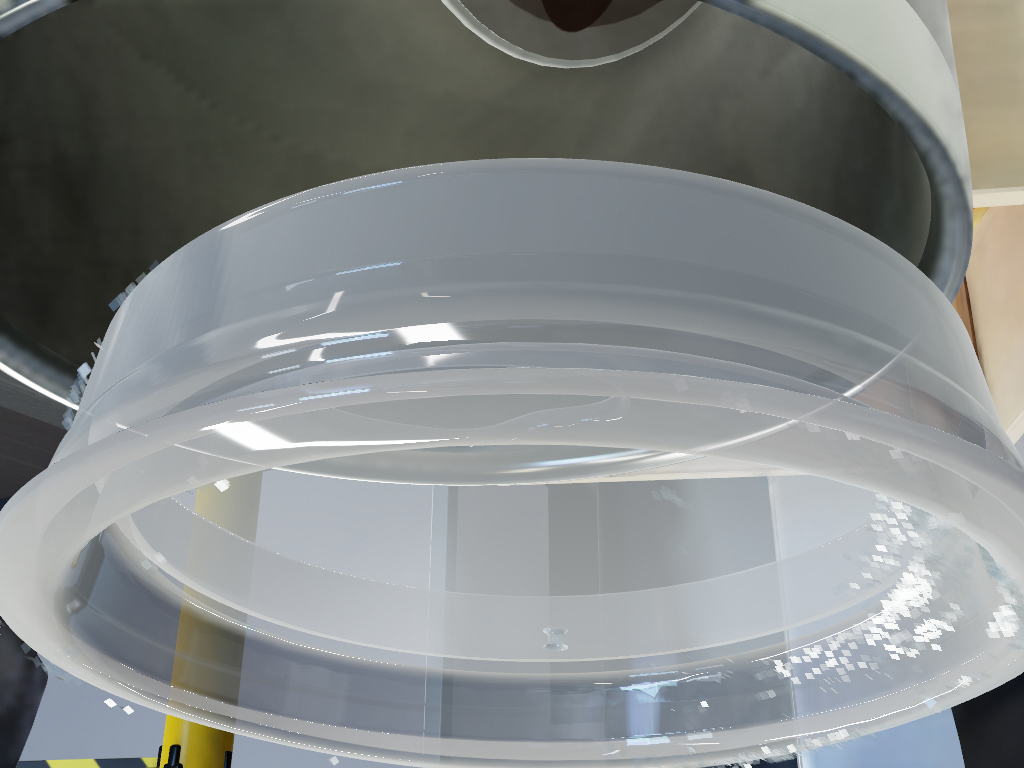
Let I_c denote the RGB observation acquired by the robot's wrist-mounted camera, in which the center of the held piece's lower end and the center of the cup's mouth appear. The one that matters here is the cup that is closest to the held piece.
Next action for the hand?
Swing the held piece's tail end 8° away from the viewer, pivoting on its leading end. Shift the held piece 7.6 mm to the left and 10.2 mm toward the viewer. Then push it straight in.

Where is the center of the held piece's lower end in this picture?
(528, 450)

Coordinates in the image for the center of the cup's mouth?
(438, 330)

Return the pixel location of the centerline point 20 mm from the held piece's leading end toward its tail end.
(527, 685)

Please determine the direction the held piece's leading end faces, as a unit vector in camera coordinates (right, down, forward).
[0.01, -0.85, 0.53]

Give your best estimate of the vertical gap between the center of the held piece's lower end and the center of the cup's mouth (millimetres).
6.3 mm

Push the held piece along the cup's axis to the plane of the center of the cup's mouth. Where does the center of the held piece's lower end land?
(528, 383)

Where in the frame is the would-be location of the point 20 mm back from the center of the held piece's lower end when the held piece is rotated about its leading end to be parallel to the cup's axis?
(529, 692)
